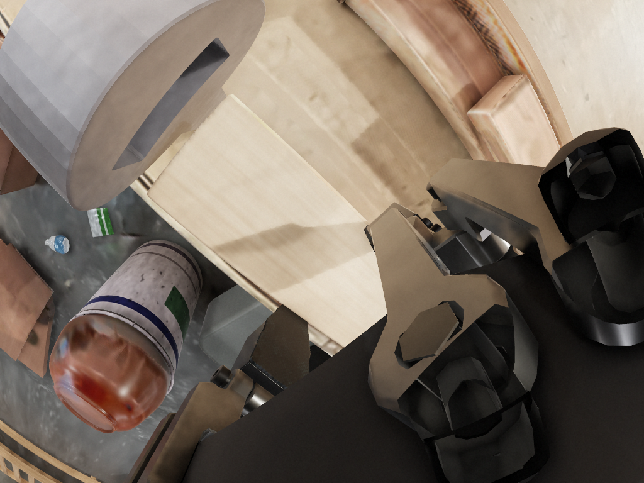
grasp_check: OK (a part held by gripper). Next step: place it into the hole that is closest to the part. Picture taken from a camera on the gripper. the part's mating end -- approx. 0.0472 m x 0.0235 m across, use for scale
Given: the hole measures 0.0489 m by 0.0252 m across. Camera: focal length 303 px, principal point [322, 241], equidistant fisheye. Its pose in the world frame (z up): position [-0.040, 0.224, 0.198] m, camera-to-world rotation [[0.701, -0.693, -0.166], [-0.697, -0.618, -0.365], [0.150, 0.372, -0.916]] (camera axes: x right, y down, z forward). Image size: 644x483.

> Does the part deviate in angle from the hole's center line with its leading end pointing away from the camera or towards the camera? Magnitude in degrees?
0.7 degrees away

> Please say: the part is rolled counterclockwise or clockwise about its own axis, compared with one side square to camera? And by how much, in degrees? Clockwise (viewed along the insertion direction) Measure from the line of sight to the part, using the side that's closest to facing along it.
6.3 degrees counterclockwise

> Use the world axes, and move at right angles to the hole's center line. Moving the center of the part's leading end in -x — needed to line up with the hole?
no

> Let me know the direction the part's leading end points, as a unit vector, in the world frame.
[0.00, 1.00, -0.01]

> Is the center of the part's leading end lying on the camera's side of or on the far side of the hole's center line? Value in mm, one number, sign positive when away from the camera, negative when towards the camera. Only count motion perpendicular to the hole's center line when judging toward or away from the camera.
22

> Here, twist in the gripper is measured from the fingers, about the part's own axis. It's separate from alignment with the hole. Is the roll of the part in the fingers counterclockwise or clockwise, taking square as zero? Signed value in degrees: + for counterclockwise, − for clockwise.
-8.3

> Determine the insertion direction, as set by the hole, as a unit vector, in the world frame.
[0.00, 1.00, 0.00]

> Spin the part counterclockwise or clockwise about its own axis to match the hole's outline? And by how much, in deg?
6.5 degrees counterclockwise
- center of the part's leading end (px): [191, 143]
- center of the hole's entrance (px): [171, 105]
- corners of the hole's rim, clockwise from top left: [217, 36], [230, 55], [143, 160], [110, 171]
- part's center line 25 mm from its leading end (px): [238, 185]
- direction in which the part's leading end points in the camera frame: [-0.70, -0.62, -0.35]
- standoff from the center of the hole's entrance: 10 mm
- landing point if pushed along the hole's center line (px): [173, 127]
